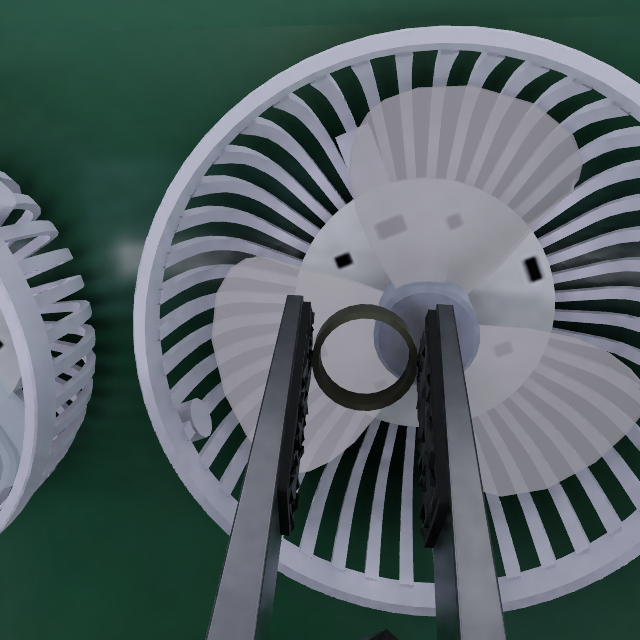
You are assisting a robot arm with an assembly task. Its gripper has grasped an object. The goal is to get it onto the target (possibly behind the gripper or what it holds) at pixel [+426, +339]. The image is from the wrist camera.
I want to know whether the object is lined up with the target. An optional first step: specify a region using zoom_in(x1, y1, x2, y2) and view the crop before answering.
zoom_in(190, 260, 530, 600)
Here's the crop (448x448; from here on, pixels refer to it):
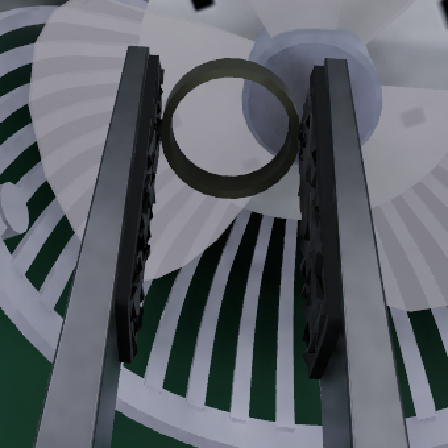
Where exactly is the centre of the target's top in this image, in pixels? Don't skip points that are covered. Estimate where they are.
[311, 104]
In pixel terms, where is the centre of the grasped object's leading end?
[230, 122]
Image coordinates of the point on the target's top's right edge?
[380, 107]
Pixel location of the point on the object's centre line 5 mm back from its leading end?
[230, 131]
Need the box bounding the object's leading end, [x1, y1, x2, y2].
[163, 58, 297, 183]
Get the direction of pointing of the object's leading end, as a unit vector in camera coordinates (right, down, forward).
[0.07, -0.30, 0.95]
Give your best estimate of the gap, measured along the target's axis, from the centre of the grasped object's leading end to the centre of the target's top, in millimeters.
6.7
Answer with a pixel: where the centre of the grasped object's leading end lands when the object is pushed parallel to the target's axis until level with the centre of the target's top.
[232, 112]
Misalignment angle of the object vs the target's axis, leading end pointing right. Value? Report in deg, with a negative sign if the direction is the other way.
-4
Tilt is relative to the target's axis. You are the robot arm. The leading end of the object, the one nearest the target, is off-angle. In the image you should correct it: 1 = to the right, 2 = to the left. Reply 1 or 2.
1
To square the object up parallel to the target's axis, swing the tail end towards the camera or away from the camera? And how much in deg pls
1° towards
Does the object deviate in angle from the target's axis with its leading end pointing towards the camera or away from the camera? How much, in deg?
1° towards
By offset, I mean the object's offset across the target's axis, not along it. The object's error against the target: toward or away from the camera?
Away
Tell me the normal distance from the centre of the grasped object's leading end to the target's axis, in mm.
17.4
